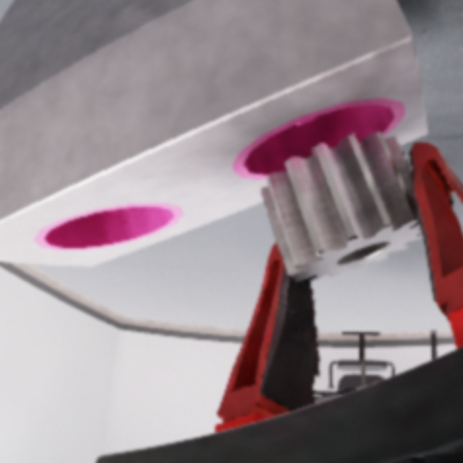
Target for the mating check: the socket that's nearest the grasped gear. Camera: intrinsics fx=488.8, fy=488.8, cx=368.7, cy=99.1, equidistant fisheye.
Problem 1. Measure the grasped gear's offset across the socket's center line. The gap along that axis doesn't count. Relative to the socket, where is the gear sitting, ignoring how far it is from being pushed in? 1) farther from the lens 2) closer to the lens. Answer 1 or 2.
1
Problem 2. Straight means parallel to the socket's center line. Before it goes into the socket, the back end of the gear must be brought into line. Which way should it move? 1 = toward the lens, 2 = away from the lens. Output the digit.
2
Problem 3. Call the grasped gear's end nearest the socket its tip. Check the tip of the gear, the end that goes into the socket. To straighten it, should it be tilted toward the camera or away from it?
Toward the camera
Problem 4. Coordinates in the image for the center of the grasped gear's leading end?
[331, 171]
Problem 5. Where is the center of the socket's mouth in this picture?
[320, 143]
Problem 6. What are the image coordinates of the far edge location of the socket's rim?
[327, 162]
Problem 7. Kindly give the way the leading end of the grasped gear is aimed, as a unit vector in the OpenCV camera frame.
[-0.36, -0.81, 0.46]
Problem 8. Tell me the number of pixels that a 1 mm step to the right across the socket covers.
3.5
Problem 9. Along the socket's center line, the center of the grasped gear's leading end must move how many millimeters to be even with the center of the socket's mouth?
8.1 mm
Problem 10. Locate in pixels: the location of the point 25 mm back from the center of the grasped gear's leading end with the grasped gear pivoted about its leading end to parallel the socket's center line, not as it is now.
[362, 253]
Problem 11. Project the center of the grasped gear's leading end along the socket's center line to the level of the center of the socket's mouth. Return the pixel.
[322, 146]
